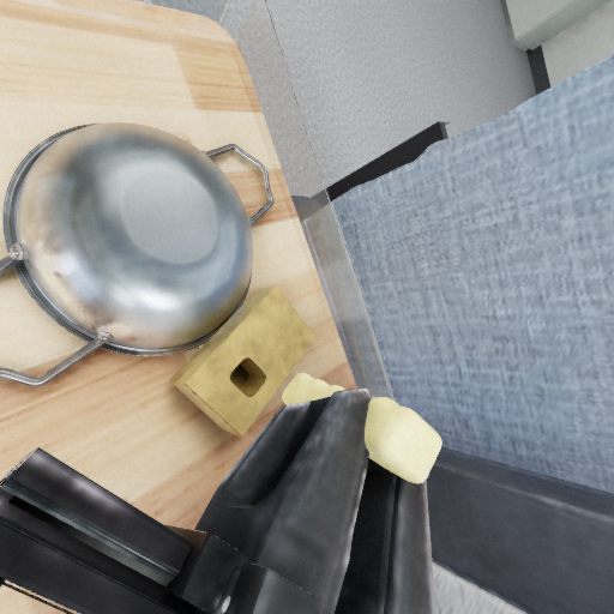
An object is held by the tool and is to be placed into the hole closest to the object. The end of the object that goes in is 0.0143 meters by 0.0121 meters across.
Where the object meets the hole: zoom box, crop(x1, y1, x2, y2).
crop(190, 220, 460, 490)
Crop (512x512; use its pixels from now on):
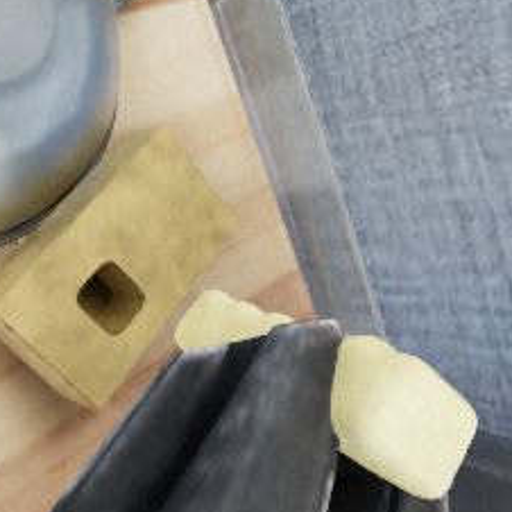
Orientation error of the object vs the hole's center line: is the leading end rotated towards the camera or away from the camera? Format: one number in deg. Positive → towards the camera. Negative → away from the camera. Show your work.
Leading end at (212, 330)
50 mm back along its center line: (404, 418)
If it were straight, that would be at (469, 371)
The difference has a component of 52.0 px towards the camera
At about 5.1 px/mm, that's 52.0 / 5.1 = 10.2 mm
Its rear end leans asin(10.2 / 50) = 12° that way, so its leading end points away from the camera
So: -12
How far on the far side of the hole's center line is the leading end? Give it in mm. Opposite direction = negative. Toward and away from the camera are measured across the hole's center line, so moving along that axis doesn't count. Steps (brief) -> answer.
Leading end at (212, 330), hole at (111, 298)
Gap along the axis ≈ 36.1 mm
Pushed straight in, it lands at (116, 314)
Its miss has a component of 6.9 px away from the camera
Scale that way ≈ 3.91 px/mm
Offset = 6.9 / 3.91 = 1.8 mm
So: 1.8
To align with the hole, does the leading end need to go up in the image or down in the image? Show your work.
Leading end at (212, 330), hole at (111, 298)
Gap along the axis ≈ 36.1 mm
Pushed straight in, it lands at (116, 314)
Its miss has a component of 15.3 px down in the image
Scale that way ≈ 4.56 px/mm
Offset = 15.3 / 4.56 = 3.4 mm
So: up
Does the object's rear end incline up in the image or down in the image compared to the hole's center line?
down
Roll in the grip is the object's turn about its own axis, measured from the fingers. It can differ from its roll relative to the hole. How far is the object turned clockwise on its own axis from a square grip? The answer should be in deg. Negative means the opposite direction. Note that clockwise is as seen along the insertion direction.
-3
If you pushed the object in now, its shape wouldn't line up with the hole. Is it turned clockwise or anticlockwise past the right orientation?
It's turned anticlockwise past it.
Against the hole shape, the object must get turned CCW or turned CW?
CW
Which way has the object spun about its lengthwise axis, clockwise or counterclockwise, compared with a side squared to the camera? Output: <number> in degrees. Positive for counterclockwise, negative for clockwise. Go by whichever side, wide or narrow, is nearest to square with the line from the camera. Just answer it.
-11
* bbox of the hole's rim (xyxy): [76, 261, 144, 335]
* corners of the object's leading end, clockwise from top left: (202, 283), (255, 324), (222, 376), (166, 336)
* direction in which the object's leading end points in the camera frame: [-0.43, 0.05, 0.90]
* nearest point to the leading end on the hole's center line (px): (207, 310)
